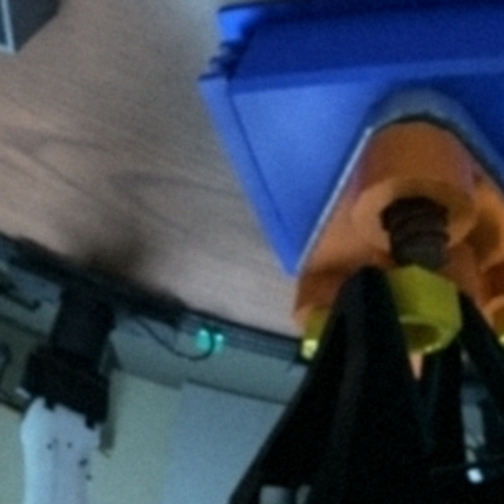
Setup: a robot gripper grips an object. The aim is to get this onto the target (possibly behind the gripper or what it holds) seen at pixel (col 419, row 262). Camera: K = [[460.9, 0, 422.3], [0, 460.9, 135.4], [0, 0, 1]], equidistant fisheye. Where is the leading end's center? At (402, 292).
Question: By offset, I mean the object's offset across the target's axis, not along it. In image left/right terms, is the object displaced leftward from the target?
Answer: Yes
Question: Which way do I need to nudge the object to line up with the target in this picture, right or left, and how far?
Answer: Right, 5.6 mm
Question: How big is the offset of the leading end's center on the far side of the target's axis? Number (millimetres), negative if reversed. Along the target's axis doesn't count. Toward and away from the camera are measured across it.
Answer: 6.1
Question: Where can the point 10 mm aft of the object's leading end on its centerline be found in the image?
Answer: (404, 320)
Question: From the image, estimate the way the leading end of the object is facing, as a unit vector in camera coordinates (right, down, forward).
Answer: [-0.08, -0.66, 0.74]
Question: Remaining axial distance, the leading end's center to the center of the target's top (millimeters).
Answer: 7.6 mm
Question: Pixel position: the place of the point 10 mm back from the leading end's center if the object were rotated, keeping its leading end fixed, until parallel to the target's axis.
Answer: (402, 320)
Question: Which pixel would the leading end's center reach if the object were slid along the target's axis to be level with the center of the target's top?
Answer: (402, 272)
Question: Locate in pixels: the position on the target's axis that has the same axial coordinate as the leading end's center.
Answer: (420, 282)
